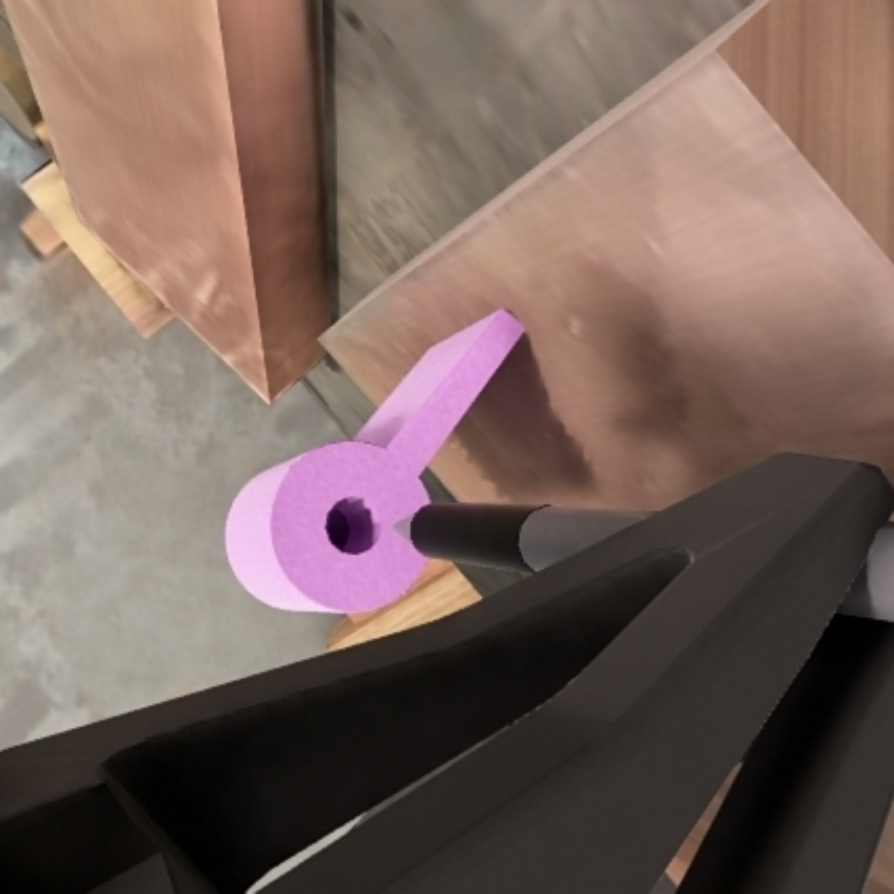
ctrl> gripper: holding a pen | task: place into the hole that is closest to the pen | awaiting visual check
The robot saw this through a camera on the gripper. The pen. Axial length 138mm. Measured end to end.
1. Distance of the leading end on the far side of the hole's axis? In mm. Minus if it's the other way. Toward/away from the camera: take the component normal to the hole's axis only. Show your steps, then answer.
Leading end at [395, 527], hole at [353, 525]
Gap along the axis ≈ 19.1 mm
Pushed straight in, it lands at [360, 533]
Its miss has a component of 5.3 px to the far side
Scale that way ≈ 6.24 px/mm
Offset = 5.3 / 6.24 = 0.8 mm
So: 0.8
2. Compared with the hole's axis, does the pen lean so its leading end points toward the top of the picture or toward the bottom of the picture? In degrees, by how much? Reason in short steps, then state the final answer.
Leading end at [395, 527]
50 mm back along its center line: [570, 542]
If it were straight, that would be at [530, 504]
The difference has a component of 45.0 px toward the bottom of the picture
At about 9.37 px/mm, that's 45.0 / 9.37 = 4.8 mm
Its tail end leans asin(4.8 / 50) = 6° that way, so its leading end points toward the top of the picture
So: up, 6°
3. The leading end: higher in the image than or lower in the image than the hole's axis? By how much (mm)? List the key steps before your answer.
Leading end at [395, 527], hole at [353, 525]
Gap along the axis ≈ 19.1 mm
Pushed straight in, it lands at [360, 533]
Its miss has a component of 8.5 px toward the bottom of the picture
Scale that way ≈ 6.49 px/mm
Offset = 8.5 / 6.49 = 1.3 mm
So: lower, 1.3 mm
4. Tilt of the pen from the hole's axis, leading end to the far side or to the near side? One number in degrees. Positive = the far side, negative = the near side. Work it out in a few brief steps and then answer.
Leading end at [395, 527]
50 mm back along its center line: [570, 542]
If it were straight, that would be at [530, 504]
The difference has a component of 34.7 px to the far side
At about 8.56 px/mm, that's 34.7 / 8.56 = 4.1 mm
Its tail end leans asin(4.1 / 50) = 5° that way, so its leading end points to the near side
So: -5
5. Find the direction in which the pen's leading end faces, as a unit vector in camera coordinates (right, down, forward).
[-0.39, 0.07, 0.92]
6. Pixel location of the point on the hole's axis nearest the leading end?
[388, 519]
